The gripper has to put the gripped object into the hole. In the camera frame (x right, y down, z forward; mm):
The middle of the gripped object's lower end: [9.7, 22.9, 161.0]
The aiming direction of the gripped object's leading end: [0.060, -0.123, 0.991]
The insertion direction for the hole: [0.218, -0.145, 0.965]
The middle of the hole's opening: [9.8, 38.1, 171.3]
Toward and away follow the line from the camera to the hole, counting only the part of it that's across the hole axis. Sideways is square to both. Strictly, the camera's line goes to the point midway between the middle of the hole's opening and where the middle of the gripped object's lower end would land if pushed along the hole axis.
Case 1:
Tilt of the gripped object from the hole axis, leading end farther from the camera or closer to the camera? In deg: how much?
5.2° farther

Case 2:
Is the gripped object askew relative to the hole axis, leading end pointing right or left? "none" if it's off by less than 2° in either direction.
left

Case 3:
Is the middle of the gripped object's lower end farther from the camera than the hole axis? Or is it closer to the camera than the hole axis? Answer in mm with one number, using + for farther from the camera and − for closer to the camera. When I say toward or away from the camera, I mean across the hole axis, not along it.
-16
